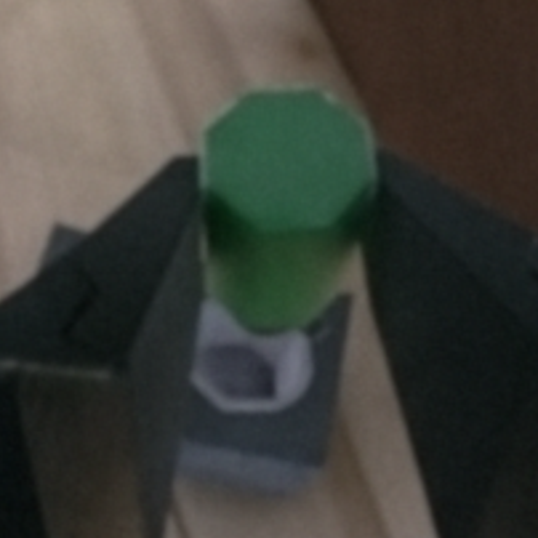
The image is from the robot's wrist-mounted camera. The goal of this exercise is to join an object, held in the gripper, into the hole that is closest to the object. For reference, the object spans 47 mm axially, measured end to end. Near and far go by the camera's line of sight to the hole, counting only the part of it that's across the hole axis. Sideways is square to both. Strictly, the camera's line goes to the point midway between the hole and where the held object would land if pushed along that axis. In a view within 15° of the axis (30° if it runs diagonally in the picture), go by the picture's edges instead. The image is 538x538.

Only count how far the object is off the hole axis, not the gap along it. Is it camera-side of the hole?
Yes.

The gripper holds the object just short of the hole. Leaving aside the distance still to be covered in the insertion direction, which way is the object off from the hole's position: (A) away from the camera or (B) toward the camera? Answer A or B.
B

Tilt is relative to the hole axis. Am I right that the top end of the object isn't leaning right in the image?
Yes
